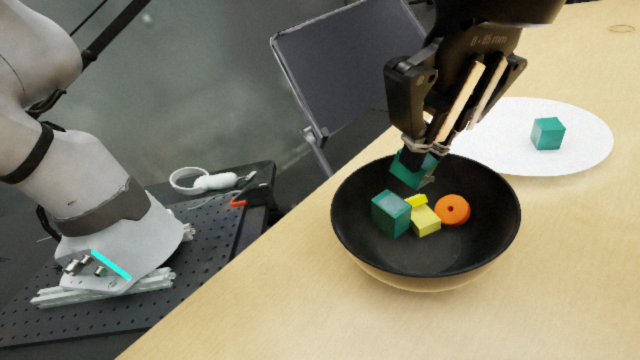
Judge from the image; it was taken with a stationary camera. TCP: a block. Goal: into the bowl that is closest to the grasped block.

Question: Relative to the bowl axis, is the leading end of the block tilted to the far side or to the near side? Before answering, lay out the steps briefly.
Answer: Leading end at (408, 176)
10 mm back along its center line: (412, 169)
If it were straight, that would be at (407, 168)
The difference has a component of 0.4 px to the near side
At about 0.6 px/mm, that's 0.4 / 0.6 = 0.7 mm
Its back end leans asin(0.7 / 10) = 4° that way, so its leading end points to the far side
Final answer: far side
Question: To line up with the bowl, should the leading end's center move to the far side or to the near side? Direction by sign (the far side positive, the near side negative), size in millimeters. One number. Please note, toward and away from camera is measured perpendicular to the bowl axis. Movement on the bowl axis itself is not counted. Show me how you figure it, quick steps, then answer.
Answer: Leading end at (408, 176), bowl at (414, 199)
Gap along the axis ≈ 11.0 mm
Pushed straight in, it lands at (409, 184)
Its miss has a component of 15.1 px to the far side
Scale that way ≈ 0.65 px/mm
Offset = 15.1 / 0.65 = 23.2 mm
Final answer: -23.2
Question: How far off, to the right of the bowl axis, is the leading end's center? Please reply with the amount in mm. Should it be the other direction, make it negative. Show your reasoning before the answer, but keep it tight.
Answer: Leading end at (408, 176), bowl at (414, 199)
Gap along the axis ≈ 11.0 mm
Pushed straight in, it lands at (409, 184)
Its miss has a component of 4.3 px left
Scale that way ≈ 1.03 px/mm
Offset = 4.3 / 1.03 = 4.2 mm
Final answer: -4.2
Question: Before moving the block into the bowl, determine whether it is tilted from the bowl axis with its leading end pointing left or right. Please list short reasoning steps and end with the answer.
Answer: Leading end at (408, 176)
10 mm back along its center line: (412, 169)
If it were straight, that would be at (407, 168)
The difference has a component of 4.2 px right
At about 1.04 px/mm, that's 4.2 / 1.04 = 4.0 mm
Its back end leans asin(4.0 / 10) = 24° that way, so its leading end points left
Final answer: left
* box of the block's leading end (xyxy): [388, 161, 428, 191]
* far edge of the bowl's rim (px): (410, 152)
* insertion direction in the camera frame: [0.25, 0.77, 0.59]
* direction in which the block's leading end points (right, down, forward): [-0.14, 0.68, 0.72]
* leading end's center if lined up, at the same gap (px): (413, 190)
